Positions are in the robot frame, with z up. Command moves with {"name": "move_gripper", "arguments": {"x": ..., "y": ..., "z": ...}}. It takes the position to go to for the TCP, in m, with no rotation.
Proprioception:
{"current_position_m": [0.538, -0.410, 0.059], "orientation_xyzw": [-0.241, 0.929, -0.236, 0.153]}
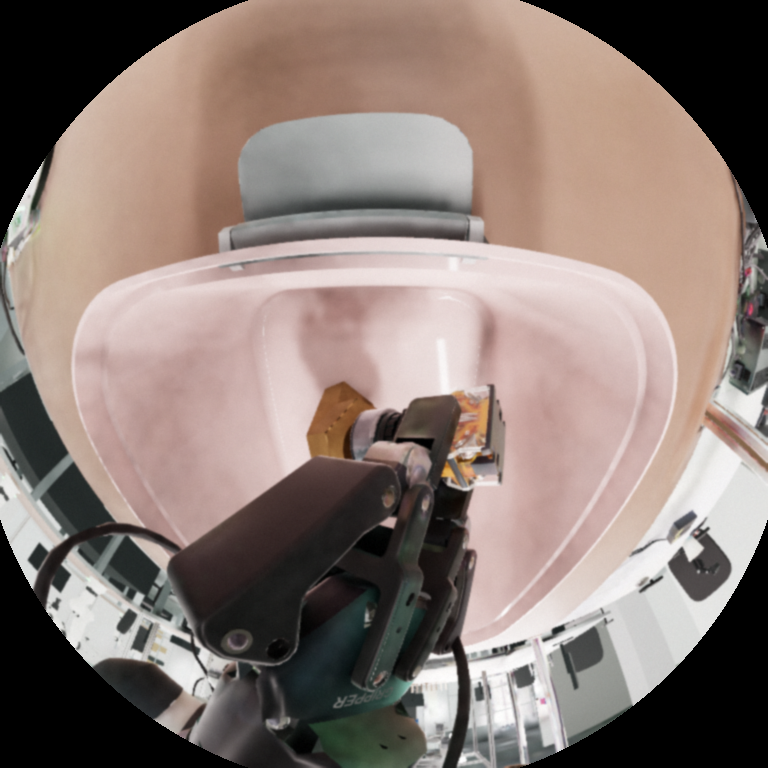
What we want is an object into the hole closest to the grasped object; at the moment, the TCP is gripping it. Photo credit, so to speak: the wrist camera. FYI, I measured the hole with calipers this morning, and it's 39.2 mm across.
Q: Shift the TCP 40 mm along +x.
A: {"name": "move_gripper", "arguments": {"x": 0.578, "y": -0.410, "z": 0.059}}
